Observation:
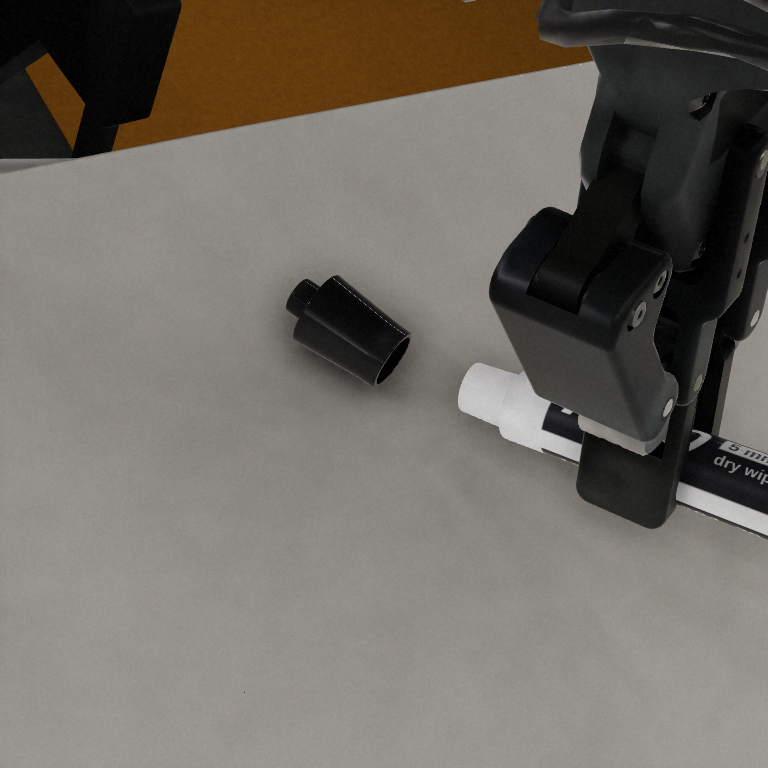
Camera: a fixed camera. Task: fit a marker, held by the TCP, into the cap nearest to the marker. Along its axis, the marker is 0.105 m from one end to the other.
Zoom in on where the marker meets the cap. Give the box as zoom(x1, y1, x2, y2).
zoom(290, 250, 580, 540)
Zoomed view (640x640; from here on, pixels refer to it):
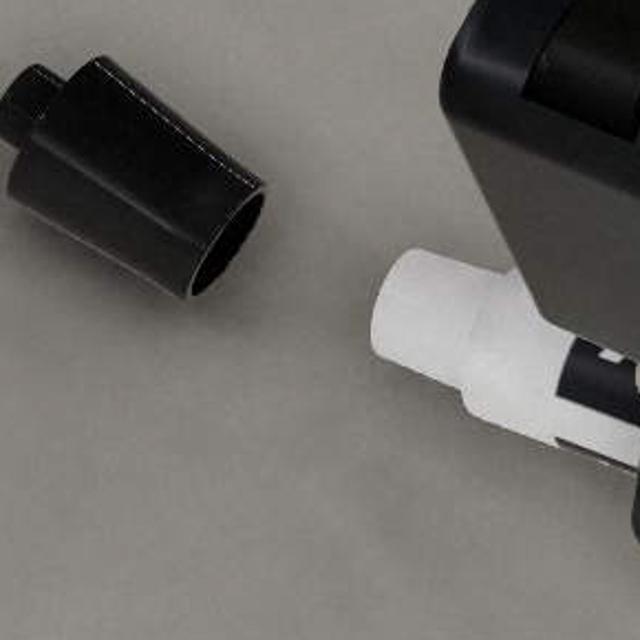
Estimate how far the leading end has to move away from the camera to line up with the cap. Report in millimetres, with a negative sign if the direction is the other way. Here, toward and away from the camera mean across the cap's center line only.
-0.6
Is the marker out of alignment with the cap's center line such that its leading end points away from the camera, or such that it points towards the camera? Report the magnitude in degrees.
15 degrees away
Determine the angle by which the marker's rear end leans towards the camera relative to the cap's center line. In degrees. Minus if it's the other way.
15
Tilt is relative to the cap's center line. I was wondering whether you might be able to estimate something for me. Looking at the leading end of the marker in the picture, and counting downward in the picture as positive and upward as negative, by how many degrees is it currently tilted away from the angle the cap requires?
+13°
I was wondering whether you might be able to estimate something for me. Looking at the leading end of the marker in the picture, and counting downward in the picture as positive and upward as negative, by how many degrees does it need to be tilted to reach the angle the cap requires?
-13°
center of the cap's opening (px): [227, 244]
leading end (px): [399, 302]
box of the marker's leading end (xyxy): [370, 248, 428, 356]
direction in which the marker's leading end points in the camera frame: [-0.85, -0.32, 0.42]
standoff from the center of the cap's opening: 18.7 mm
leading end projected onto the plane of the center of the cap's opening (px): [256, 204]
